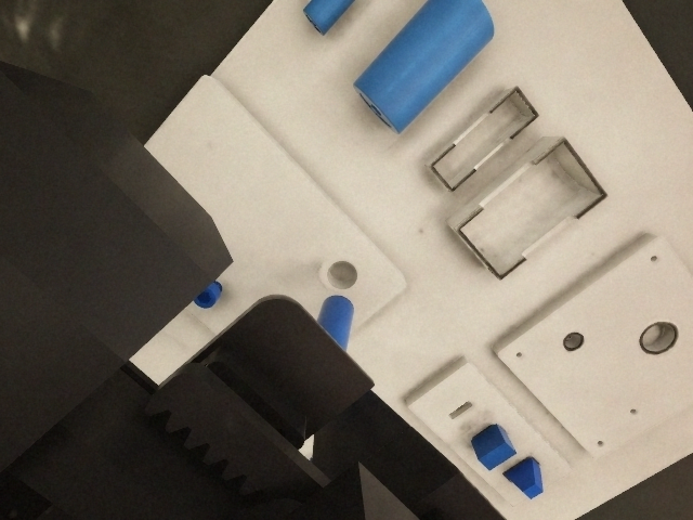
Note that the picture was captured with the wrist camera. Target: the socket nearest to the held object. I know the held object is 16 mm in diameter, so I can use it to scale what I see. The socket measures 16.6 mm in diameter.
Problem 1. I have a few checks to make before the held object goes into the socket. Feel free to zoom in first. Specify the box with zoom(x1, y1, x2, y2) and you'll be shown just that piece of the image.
zoom(290, 230, 400, 340)
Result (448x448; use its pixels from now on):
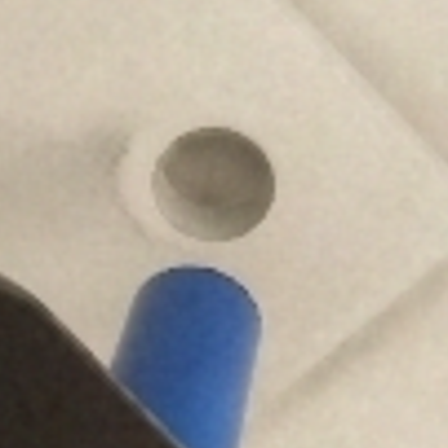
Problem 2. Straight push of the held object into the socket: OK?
Not yet. Swing the held object's tail end 5° right and 7° to the near side, pivoting on its leading end. Move the held object 6.3 mm to the near side. Then guide it straight in.
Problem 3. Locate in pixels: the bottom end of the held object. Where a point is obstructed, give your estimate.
(195, 321)
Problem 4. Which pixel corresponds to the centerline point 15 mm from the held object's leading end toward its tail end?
(176, 392)
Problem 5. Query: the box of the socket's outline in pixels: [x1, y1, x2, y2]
[152, 128, 274, 241]
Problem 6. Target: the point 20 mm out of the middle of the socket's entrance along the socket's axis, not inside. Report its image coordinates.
(207, 240)
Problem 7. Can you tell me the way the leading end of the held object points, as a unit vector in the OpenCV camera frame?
[0.12, -0.40, 0.91]
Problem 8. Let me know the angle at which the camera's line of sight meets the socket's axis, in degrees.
20
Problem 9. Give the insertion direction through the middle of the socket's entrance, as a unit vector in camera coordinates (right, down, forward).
[0.03, -0.30, 0.95]
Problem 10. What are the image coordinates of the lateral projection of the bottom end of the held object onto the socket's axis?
(203, 274)
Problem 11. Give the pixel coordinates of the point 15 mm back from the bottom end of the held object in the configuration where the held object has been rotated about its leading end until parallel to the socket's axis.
(188, 379)
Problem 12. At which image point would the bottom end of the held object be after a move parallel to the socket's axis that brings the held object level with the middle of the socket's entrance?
(206, 227)
